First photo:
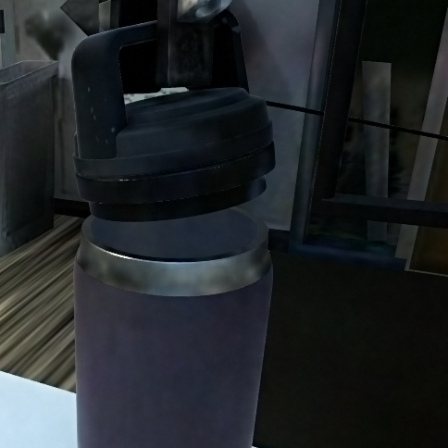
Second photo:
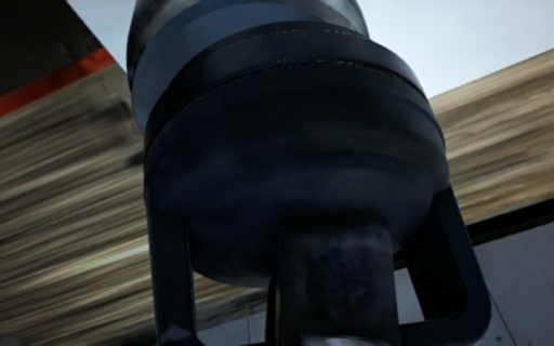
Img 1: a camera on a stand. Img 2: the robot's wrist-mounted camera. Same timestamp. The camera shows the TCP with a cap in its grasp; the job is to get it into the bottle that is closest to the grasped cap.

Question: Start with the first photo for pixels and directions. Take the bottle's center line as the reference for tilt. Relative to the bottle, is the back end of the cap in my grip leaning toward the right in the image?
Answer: No

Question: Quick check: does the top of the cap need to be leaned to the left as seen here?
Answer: No.

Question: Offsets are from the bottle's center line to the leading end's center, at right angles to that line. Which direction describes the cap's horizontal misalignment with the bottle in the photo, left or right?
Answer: Right

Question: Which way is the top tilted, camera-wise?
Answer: Away from the camera.

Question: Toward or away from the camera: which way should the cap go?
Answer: Away from the camera

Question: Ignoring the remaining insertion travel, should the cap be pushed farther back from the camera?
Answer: Yes.

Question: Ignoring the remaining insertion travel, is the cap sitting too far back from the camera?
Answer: No.
